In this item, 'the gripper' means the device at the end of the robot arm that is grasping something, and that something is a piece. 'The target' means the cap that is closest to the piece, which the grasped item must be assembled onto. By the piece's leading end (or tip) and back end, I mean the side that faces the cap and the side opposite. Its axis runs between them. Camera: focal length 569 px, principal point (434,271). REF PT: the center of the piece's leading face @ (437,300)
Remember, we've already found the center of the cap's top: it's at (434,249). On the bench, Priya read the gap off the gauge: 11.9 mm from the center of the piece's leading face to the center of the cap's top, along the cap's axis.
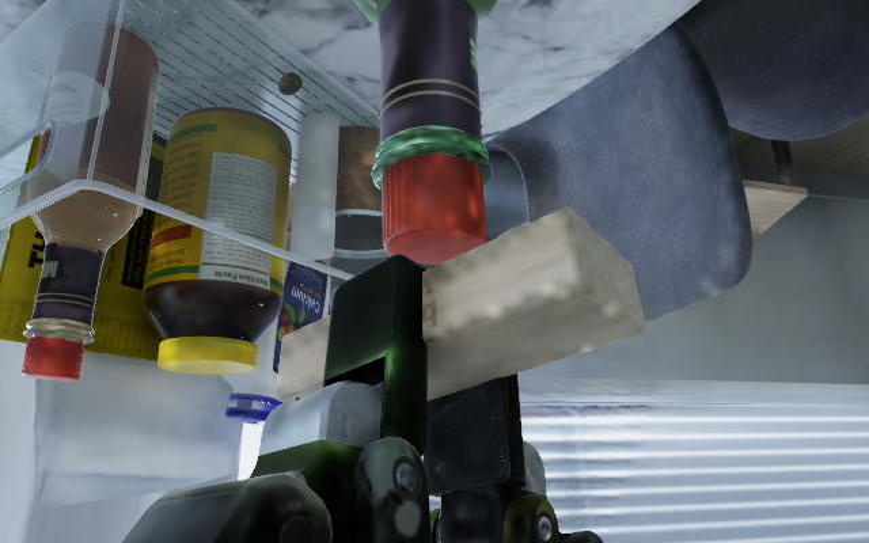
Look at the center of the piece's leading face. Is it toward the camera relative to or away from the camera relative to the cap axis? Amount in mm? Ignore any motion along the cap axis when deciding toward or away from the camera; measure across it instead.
0.4 mm toward
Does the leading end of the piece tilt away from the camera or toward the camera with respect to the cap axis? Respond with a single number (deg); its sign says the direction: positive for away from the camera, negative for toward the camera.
13
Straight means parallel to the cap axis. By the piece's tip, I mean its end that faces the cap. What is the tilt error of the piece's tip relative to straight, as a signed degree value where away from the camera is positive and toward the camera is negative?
+13°
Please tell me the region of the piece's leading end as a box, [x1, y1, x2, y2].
[280, 197, 630, 364]
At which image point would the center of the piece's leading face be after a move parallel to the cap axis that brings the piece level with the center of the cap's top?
(435,248)
